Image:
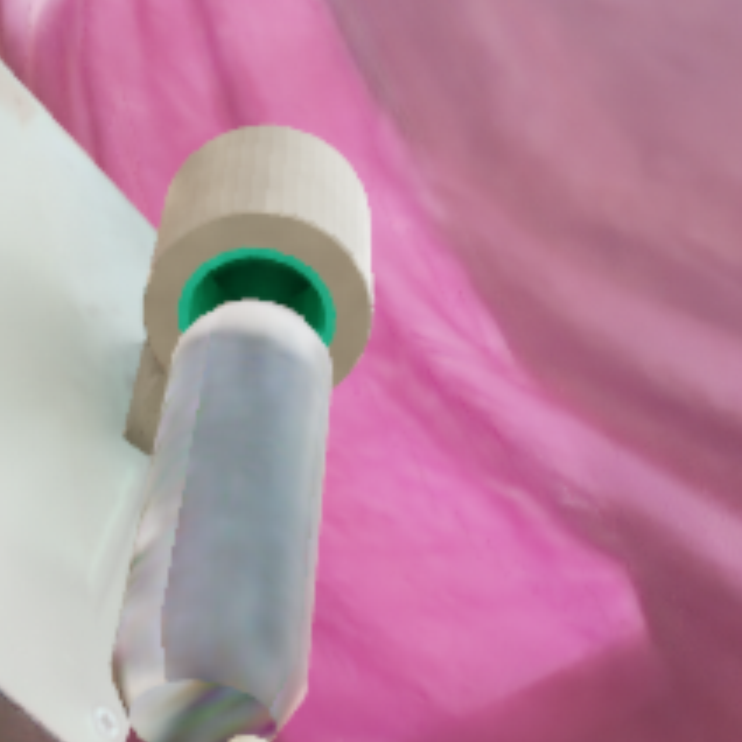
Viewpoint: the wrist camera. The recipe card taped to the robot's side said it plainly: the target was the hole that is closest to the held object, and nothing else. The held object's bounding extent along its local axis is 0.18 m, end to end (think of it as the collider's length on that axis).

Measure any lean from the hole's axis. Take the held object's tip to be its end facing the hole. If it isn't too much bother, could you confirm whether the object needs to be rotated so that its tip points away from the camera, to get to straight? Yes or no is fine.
Yes
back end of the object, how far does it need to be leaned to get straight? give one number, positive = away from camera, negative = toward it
-8.5°
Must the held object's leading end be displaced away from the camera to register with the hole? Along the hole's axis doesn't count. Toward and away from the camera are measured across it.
yes
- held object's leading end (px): [255, 347]
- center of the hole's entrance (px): [256, 318]
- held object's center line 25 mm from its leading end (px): [241, 474]
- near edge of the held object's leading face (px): [260, 293]
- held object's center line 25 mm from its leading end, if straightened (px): [245, 452]
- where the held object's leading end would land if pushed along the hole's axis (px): [265, 234]
